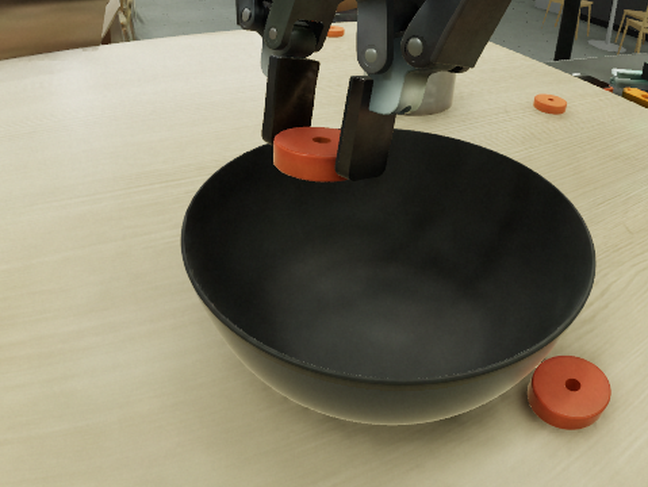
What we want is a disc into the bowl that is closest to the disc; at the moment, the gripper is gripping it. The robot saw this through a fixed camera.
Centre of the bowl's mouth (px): (391, 212)
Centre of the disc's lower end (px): (319, 164)
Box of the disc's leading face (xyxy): [273, 148, 365, 183]
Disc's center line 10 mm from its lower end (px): (321, 140)
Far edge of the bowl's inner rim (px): (385, 128)
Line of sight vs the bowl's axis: 56 degrees
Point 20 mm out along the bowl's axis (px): (395, 170)
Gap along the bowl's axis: 20 mm
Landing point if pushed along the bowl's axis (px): (319, 207)
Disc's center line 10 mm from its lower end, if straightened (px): (319, 141)
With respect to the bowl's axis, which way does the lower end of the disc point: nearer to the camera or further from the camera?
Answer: Nearer
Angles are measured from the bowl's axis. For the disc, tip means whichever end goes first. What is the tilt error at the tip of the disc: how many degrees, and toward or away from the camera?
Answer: 8° toward the camera
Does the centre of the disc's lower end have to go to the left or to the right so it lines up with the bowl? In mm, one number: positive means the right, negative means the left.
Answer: 30
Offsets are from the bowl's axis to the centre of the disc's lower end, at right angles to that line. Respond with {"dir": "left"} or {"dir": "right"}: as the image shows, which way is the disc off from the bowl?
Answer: {"dir": "left"}
